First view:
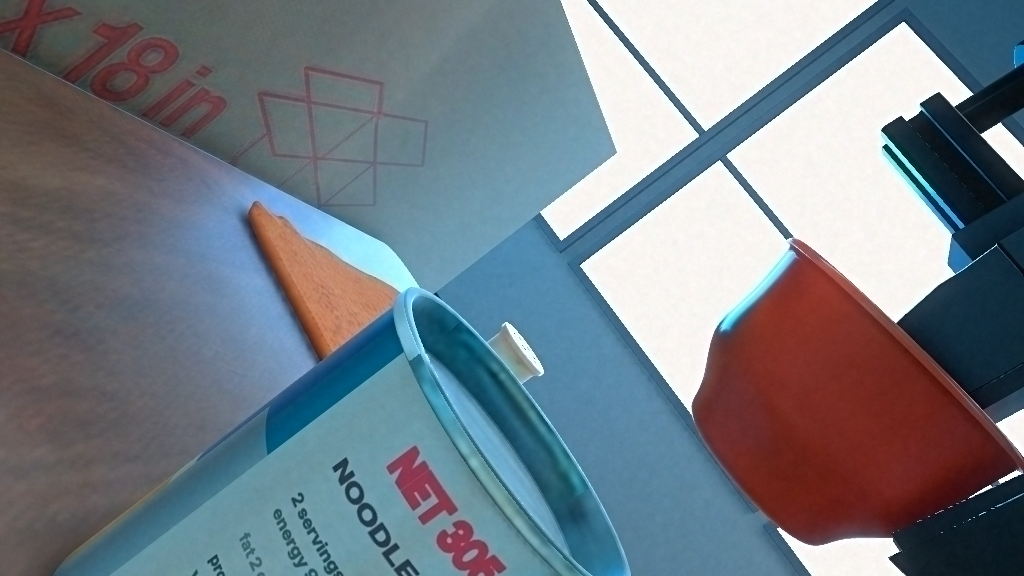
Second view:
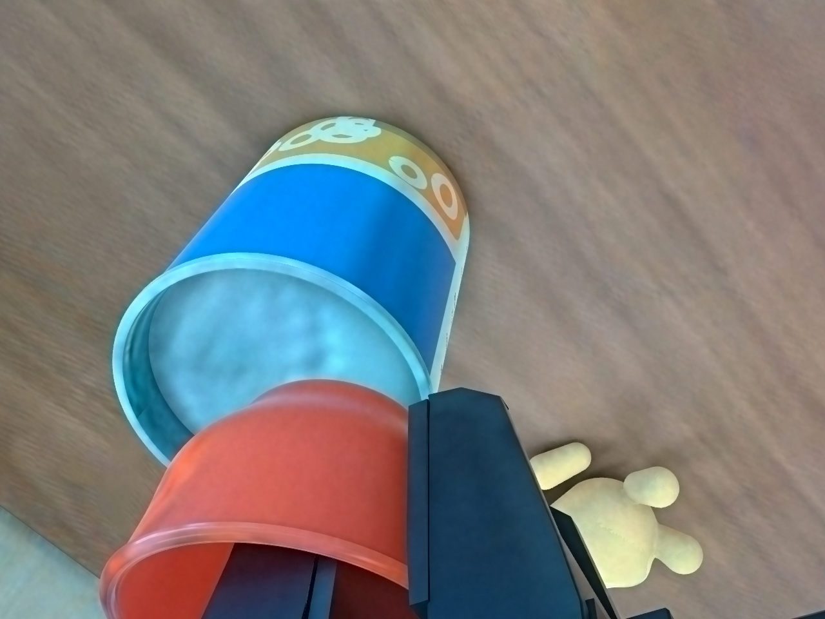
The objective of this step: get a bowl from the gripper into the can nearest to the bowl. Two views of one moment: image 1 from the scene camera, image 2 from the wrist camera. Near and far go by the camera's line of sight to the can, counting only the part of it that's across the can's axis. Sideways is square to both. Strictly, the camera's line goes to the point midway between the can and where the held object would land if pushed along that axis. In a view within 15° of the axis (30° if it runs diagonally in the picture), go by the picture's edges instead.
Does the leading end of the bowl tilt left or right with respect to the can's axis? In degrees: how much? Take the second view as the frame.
left, 5°
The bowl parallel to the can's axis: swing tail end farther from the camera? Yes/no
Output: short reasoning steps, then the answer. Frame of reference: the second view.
If it were straight, the bowl would be seen about 44° from end-on
It's seen about 52° from end-on
Its tail end leans 52 - 44 = 8° farther from the camera, so its leading end points closer to the camera
=> no
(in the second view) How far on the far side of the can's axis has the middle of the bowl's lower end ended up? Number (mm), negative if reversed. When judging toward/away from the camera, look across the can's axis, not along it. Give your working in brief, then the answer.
The second view: leading end at (339, 437), can at (270, 404)
The first view: leading end at (746, 477), can at (522, 432)
Let g be the gap along the axis, d the offset away from the second view's camera, and s the offset to the right in the second view
s ≈ 13.0 mm
In the second view it looks 0.1 mm out along the axis: 0.68 g + 0.73 d - 0.04 s = 0.1
In the first view it looks 25.2 mm out along the axis: 0.98 g - 0.06 d - 0.18 s = 25.2
Solving: g = 26.6 mm, d = -24.0 mm
=> -24.0
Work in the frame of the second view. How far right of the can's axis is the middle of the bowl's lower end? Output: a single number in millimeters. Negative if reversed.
13.0
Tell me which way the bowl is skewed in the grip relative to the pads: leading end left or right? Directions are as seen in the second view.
right
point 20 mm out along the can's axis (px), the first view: (614, 364)
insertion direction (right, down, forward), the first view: [-0.79, 0.60, 0.10]
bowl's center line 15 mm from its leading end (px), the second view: (318, 523)
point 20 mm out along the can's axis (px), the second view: (234, 477)
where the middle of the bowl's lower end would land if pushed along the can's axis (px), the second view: (374, 339)
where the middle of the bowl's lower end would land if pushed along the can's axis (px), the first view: (614, 570)
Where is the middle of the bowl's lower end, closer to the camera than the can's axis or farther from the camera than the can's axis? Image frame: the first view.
closer
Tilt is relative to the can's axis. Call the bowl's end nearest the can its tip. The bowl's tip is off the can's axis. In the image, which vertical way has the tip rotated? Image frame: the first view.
Down
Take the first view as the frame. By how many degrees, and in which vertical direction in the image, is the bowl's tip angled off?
5° down
